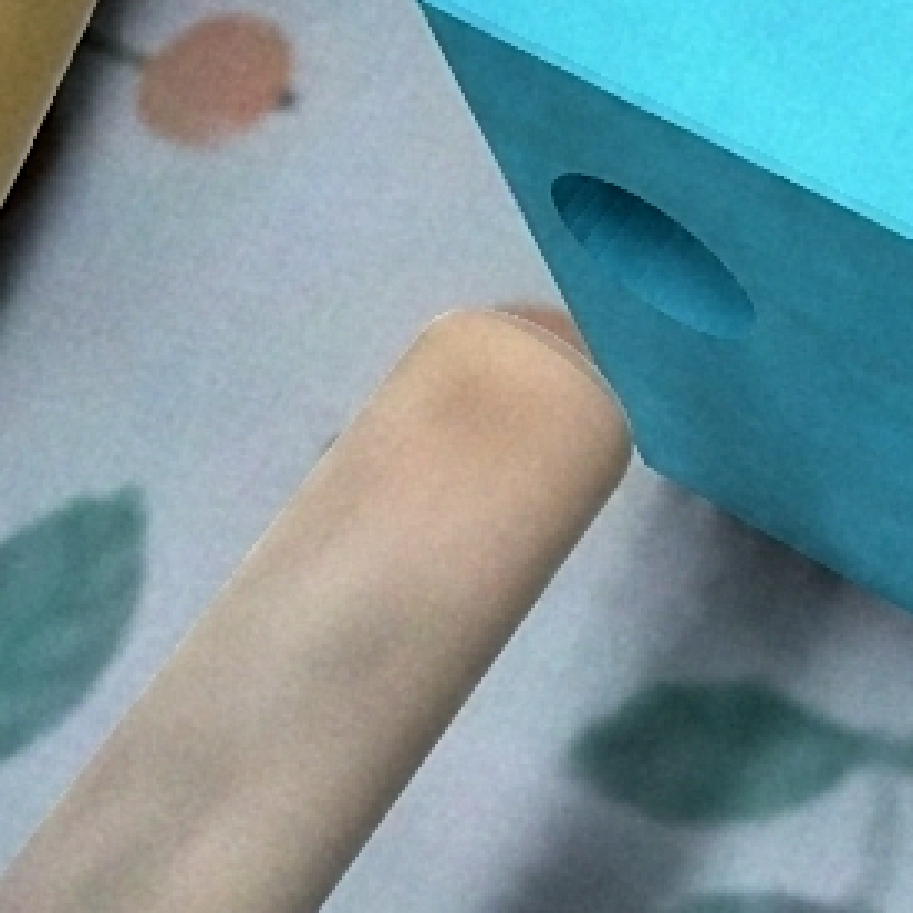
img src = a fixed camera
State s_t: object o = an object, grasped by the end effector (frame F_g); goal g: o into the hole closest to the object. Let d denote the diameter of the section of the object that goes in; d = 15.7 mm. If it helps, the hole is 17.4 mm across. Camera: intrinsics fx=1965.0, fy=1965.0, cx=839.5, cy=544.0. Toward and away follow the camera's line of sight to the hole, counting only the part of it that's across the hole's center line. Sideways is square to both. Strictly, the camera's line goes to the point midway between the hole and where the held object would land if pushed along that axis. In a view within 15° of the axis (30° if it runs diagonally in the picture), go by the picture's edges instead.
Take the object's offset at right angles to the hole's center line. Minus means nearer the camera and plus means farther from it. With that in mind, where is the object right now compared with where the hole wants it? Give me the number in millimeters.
-8 mm

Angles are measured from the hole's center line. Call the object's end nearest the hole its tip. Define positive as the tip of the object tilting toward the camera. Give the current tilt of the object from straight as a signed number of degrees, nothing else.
-4

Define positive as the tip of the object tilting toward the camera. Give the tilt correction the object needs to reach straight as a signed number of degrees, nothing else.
4
